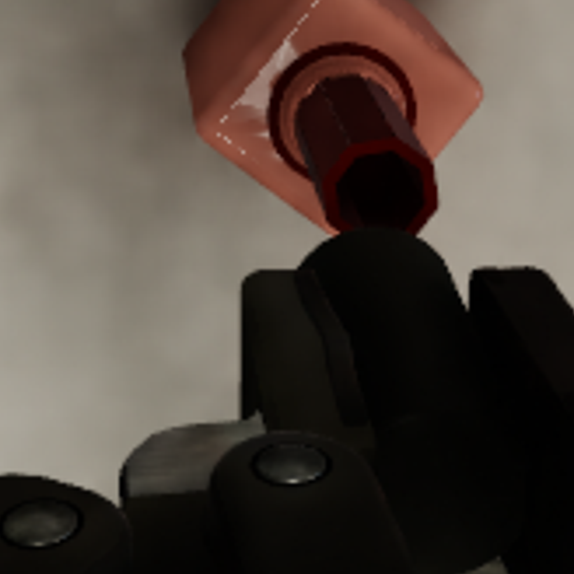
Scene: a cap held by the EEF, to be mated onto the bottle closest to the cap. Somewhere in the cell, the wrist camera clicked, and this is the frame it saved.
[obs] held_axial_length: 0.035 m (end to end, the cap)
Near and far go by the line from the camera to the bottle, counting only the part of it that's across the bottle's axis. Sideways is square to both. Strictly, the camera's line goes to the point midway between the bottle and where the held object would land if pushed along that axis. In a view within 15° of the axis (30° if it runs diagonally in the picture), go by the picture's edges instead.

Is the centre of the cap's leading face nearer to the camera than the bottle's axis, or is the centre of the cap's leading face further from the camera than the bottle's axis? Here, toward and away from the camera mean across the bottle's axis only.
Further
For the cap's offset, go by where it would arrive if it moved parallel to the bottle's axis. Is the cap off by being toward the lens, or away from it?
Away from the lens, 5.6 mm.
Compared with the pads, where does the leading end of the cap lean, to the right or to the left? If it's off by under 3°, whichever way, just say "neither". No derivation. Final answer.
neither
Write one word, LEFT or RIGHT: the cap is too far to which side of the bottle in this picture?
LEFT
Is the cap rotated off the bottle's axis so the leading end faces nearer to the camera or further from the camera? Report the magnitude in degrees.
7° nearer
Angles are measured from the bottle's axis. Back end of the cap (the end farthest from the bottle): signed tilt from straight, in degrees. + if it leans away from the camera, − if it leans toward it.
7°
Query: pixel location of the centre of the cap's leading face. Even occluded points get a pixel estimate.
(369, 301)
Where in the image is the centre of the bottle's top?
(380, 194)
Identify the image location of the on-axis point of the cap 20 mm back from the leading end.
(404, 405)
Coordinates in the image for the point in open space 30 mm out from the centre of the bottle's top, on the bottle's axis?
(429, 294)
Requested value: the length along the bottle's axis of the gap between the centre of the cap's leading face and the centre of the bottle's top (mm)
12.4
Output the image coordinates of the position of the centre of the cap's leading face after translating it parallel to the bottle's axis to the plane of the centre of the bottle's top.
(353, 259)
